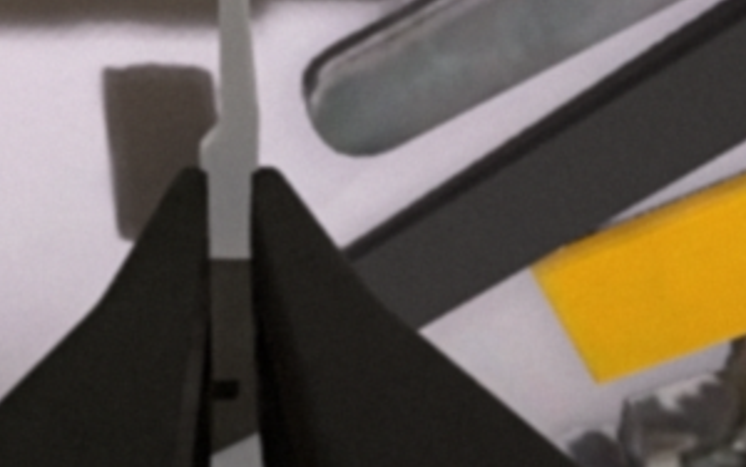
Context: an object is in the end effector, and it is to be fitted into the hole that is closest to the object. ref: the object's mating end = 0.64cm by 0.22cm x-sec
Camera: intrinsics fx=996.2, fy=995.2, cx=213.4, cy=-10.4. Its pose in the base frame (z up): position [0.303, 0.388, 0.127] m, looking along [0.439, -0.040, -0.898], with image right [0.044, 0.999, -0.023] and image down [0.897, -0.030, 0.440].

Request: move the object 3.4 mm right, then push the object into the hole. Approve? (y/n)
No. That move goes the wrong way. Swing the object's rear end 19° farther from the camera, pivoting on its leading end. Shift the object 3.4 mm left. Then guide it straight in.
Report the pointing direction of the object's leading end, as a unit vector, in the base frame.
[0.94, -0.02, -0.33]
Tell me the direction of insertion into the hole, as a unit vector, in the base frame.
[1.00, 0.00, 0.00]
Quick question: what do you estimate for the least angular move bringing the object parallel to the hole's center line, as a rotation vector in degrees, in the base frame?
[0, -19, 1]
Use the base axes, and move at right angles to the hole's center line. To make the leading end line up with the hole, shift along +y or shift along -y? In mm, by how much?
-y, 3.4 mm
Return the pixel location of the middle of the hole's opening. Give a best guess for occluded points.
(210, 389)
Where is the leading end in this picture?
(229, 252)
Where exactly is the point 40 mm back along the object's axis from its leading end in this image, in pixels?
(223, 30)
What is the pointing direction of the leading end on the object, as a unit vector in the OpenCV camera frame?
[0.03, 0.70, 0.71]
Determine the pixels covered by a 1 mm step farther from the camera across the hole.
6.1
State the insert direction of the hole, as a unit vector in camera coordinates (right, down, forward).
[0.04, 0.90, 0.44]
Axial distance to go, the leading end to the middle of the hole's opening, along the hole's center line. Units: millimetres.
22.7 mm
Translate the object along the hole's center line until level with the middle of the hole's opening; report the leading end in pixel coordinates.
(236, 387)
